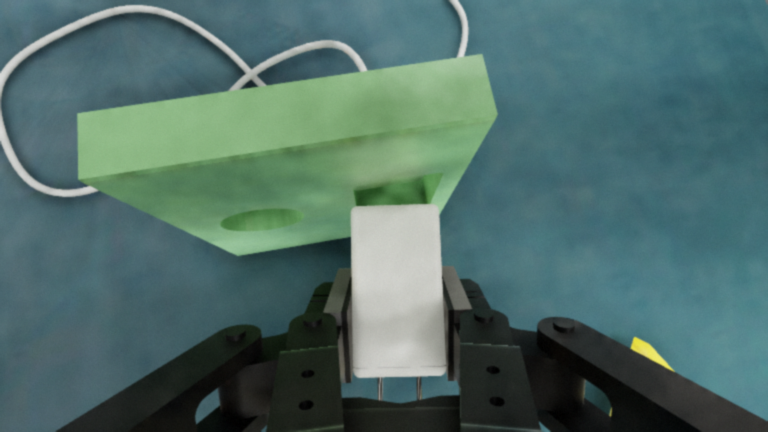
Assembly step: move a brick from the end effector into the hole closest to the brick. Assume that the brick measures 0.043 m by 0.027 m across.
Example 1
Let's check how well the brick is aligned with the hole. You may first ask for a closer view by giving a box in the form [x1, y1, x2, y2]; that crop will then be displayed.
[230, 100, 550, 420]
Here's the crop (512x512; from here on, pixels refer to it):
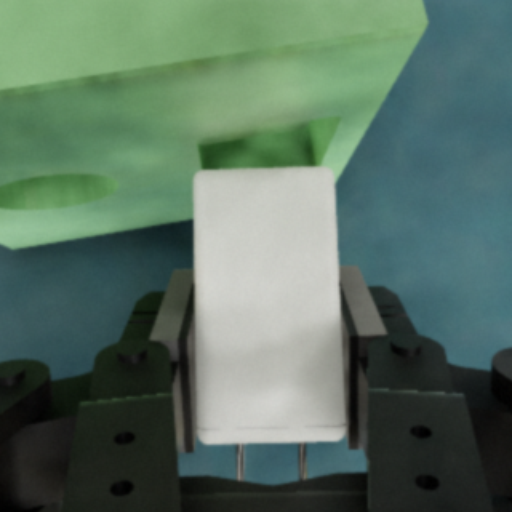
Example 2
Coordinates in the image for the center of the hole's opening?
[265, 158]
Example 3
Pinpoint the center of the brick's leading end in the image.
[262, 183]
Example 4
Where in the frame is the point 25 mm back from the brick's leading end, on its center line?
[266, 299]
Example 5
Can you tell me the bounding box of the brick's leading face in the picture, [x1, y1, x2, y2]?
[192, 164, 334, 198]
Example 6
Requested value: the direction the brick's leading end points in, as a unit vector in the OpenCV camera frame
[-0.03, -0.99, 0.15]
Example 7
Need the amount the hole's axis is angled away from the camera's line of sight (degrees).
75 degrees
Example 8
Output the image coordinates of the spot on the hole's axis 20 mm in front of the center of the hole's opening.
[281, 246]
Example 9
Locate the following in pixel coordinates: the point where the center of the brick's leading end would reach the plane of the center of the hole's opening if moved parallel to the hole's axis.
[258, 157]
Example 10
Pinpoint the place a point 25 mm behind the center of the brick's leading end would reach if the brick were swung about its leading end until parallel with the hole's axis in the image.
[284, 297]
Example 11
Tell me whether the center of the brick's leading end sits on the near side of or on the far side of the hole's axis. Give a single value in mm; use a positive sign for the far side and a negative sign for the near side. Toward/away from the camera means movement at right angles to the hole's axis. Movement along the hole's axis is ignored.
-2
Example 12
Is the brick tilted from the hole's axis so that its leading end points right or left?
right
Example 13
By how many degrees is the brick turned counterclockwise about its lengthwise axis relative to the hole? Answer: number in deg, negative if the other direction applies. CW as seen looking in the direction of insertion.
+3
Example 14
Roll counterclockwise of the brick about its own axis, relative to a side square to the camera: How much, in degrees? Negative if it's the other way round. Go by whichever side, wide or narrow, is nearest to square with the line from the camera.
0
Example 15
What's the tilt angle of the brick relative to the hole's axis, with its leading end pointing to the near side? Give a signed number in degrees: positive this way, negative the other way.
+4
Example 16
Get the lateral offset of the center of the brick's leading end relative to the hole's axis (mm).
2 mm
